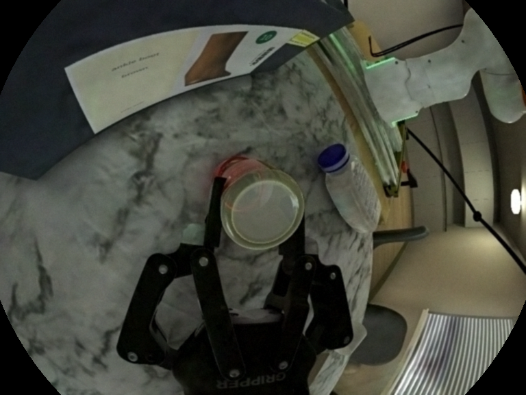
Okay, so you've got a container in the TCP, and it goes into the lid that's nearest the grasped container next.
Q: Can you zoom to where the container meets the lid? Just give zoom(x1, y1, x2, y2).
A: zoom(160, 130, 330, 300)
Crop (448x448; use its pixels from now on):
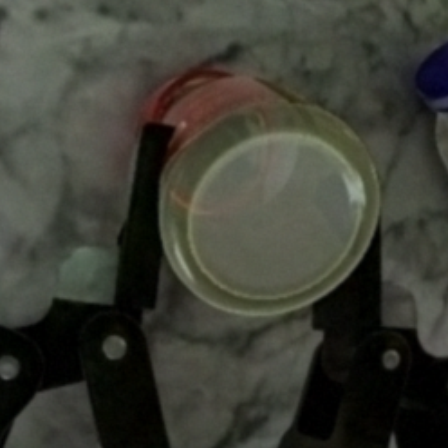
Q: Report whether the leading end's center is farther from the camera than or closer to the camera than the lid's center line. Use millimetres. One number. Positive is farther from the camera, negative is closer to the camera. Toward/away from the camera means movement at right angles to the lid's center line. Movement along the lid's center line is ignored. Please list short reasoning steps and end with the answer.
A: Leading end at (228, 150), lid at (217, 139)
Gap along the axis ≈ 14.0 mm
Pushed straight in, it lands at (203, 154)
Its miss has a component of 16.8 px closer to the camera
Scale that way ≈ 2.89 px/mm
Offset = 16.8 / 2.89 = 5.8 mm
Final answer: -5.8
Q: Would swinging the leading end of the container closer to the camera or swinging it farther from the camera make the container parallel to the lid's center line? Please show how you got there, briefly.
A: Leading end at (228, 150)
30 mm back along its center line: (254, 188)
If it were straight, that would be at (297, 136)
The difference has a component of 42.0 px closer to the camera
At about 3.61 px/mm, that's 42.0 / 3.61 = 11.6 mm
Its rear end leans asin(11.6 / 30) = 23° that way, so its leading end points farther from the camera
Final answer: closer
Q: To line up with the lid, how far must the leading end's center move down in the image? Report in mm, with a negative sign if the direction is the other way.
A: -3.5
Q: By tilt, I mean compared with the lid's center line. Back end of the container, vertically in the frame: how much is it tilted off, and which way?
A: 18°, down
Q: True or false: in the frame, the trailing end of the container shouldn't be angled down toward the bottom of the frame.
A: True
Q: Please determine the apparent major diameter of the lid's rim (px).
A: 134 px
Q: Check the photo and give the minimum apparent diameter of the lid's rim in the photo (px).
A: 114 px
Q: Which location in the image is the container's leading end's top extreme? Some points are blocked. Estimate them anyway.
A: (216, 78)
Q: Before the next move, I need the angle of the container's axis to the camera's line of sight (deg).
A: 20°
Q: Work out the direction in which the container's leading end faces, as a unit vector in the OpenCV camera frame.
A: [-0.27, -0.33, 0.90]
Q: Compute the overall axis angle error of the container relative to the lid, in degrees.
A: 30°
